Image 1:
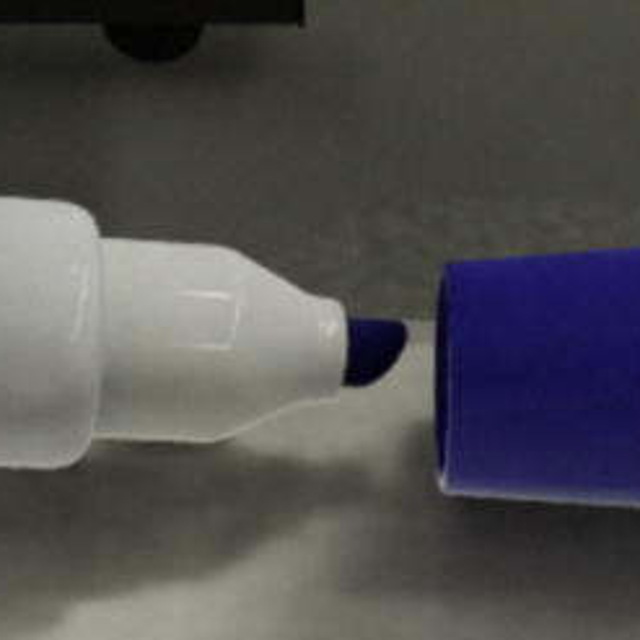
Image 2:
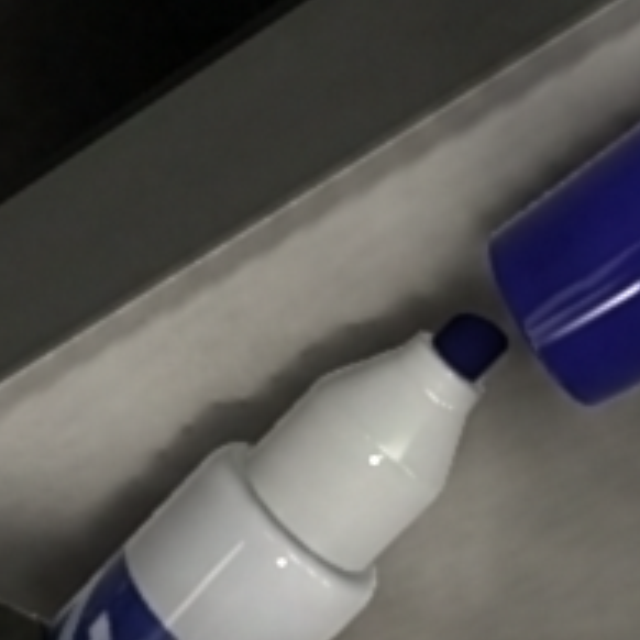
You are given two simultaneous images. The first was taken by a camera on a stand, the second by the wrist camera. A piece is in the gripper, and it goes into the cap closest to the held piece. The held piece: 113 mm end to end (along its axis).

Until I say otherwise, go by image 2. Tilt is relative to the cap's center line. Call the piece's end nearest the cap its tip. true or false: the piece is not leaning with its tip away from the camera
false
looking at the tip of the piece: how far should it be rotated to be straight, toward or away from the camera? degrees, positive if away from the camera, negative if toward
-5°
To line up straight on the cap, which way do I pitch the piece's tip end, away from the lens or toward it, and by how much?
Toward the lens, 5°
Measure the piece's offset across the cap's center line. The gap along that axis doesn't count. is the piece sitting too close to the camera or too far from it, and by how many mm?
too close to the camera, 2 mm
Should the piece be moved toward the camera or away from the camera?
away from the camera
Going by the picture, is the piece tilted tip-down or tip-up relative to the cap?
tip-up
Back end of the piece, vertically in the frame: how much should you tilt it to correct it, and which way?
14°, up
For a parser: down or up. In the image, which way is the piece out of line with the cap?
up
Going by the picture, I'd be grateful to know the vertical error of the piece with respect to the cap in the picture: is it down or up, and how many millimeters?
Up, 2 mm
